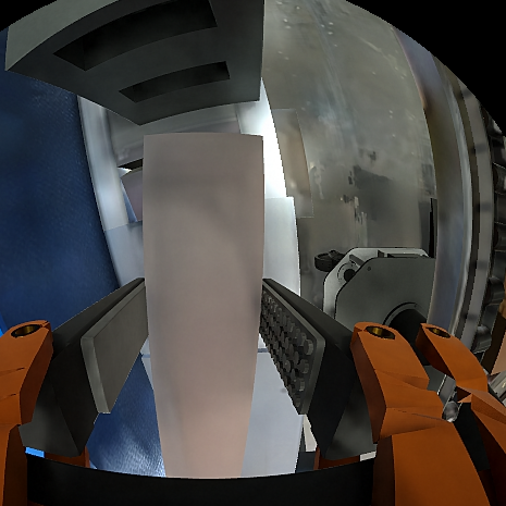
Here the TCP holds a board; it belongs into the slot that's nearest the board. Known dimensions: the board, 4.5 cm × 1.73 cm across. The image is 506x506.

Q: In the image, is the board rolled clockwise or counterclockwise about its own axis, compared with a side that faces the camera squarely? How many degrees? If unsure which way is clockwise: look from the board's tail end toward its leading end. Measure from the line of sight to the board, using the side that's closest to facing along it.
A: Clockwise, 0.4 deg
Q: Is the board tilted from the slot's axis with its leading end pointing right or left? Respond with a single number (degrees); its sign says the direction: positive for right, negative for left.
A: 9.4
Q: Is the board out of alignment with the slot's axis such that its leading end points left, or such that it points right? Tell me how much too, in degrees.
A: Right, 9.4 deg
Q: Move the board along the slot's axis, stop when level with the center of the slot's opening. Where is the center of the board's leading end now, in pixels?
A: (189, 76)
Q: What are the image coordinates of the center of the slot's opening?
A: (175, 81)
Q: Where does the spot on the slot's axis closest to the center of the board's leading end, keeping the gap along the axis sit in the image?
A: (188, 144)
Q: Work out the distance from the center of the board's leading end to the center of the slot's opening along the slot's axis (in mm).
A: 33.4 mm
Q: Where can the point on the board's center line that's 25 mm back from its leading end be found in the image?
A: (203, 196)
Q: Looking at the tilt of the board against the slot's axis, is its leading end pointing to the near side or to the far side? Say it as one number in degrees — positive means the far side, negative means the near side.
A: 8.0
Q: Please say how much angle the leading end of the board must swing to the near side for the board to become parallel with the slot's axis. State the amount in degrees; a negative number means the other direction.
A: 8.0
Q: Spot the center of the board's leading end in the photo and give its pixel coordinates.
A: (203, 140)
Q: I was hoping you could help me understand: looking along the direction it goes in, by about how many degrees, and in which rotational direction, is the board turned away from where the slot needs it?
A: 11.4° clockwise
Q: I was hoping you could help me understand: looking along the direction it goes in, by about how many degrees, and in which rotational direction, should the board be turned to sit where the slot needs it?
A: 11.4° counterclockwise
